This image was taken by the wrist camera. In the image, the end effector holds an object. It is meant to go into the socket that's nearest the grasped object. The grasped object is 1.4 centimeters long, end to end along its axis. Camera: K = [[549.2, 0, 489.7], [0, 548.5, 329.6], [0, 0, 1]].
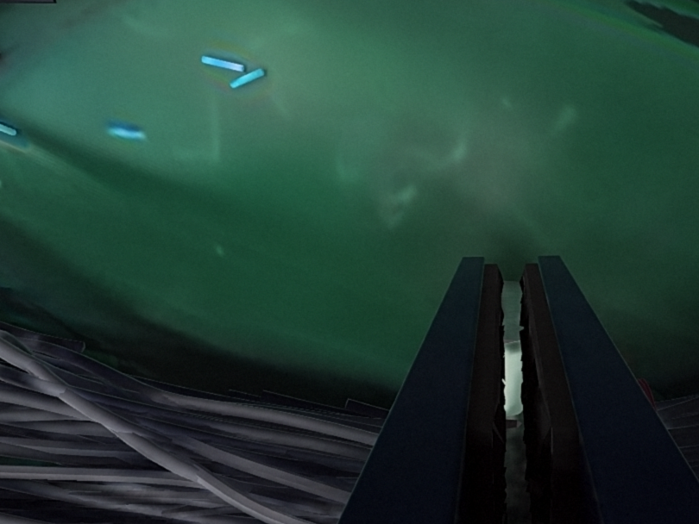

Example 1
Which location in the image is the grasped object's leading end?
[511, 417]

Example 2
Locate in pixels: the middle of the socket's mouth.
[507, 423]

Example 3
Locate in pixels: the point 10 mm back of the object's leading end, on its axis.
[511, 364]

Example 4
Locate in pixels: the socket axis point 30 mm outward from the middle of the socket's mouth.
[519, 250]

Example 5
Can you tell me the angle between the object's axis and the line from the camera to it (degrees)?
62°

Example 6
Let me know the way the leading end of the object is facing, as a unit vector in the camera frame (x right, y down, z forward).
[0.00, 0.95, 0.32]

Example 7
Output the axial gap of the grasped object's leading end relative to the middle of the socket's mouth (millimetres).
0.1 mm

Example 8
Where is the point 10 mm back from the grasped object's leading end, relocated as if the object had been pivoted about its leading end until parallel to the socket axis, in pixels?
[515, 365]

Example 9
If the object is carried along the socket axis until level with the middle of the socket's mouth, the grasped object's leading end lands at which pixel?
[511, 418]

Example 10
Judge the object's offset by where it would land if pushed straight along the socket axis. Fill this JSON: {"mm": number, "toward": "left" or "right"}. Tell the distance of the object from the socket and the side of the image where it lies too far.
{"mm": 0.6, "toward": "right"}

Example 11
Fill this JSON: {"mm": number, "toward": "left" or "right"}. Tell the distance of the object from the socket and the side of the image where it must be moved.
{"mm": 0.6, "toward": "left"}

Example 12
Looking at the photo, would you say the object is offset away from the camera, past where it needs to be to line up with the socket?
Yes

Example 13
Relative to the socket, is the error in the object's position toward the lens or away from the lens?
Away from the lens

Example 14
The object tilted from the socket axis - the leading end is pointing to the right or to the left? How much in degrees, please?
right, 3°

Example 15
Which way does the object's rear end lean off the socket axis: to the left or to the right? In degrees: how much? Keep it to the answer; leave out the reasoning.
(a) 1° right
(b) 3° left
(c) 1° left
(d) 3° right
b
